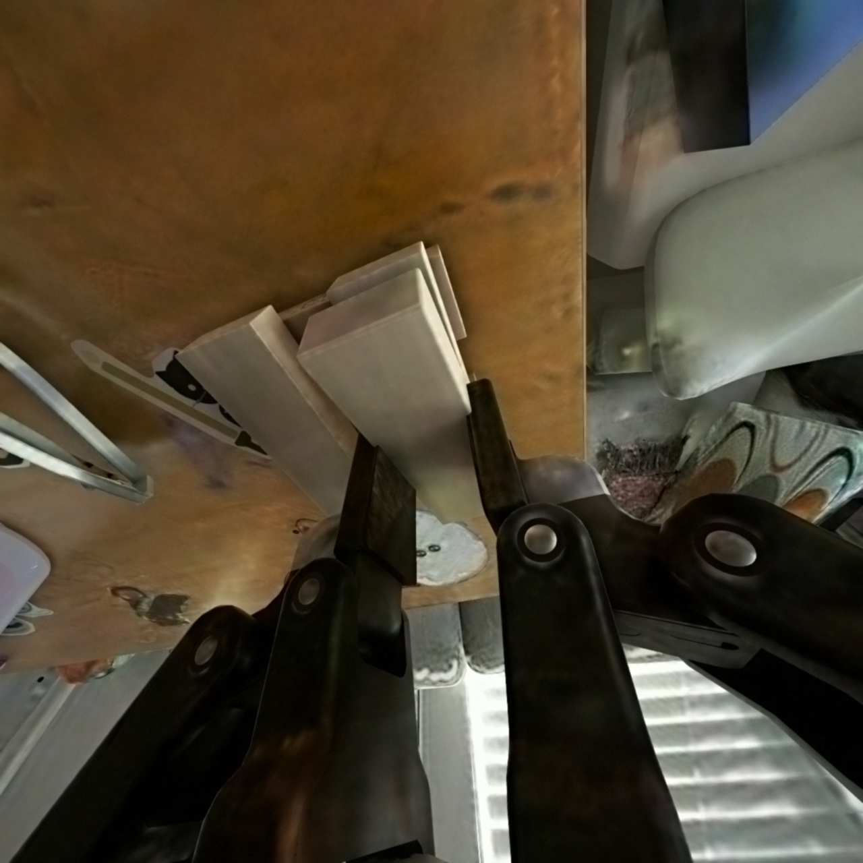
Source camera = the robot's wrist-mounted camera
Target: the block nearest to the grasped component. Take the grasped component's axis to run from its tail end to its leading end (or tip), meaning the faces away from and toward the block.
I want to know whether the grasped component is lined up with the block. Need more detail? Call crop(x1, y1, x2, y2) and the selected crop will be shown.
crop(160, 180, 670, 690)
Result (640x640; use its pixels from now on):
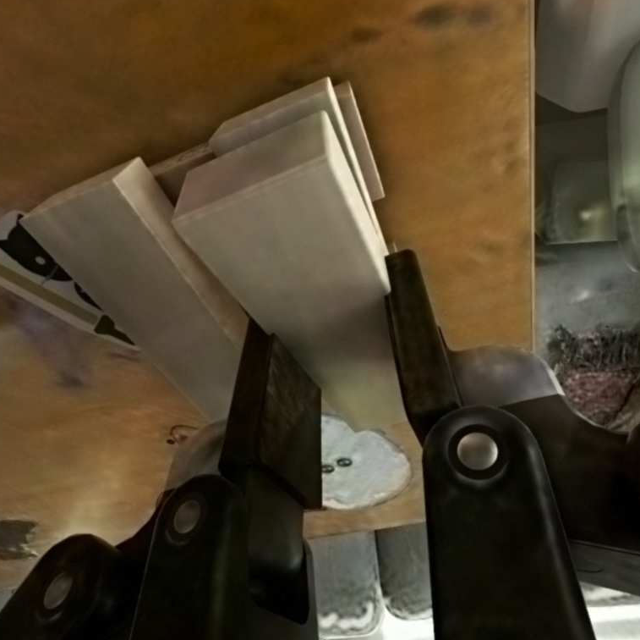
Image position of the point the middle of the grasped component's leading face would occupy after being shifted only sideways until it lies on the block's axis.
(338,296)
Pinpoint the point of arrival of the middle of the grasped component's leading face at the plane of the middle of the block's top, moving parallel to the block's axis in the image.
(340,276)
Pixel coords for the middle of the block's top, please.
(338,278)
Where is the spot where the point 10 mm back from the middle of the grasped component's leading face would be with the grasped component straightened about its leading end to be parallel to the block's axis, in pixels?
(342,322)
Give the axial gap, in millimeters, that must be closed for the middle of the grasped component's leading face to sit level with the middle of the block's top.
7 mm
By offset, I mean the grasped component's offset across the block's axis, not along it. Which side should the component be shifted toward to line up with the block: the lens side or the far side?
the far side
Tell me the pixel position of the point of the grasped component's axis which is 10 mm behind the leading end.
(345,328)
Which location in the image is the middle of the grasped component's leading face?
(341,294)
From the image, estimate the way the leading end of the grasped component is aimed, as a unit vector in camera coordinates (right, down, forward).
[-0.08, -0.75, 0.66]
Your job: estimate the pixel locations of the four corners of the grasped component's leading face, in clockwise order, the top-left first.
(185,170), (324,106), (430,364), (349,387)
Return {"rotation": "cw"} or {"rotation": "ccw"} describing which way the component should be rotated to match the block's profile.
{"rotation": "cw"}
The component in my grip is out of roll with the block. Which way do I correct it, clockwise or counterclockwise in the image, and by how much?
Clockwise, by 1.9°.
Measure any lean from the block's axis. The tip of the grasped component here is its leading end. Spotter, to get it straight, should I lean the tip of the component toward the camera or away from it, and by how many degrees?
Away from the camera, 10.0°
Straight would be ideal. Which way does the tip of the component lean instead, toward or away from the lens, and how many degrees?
Toward the lens, 10.0°
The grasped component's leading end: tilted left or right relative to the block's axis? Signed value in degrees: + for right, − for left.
-3.0
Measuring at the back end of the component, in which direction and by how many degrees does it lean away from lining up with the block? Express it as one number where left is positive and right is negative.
-3.0°
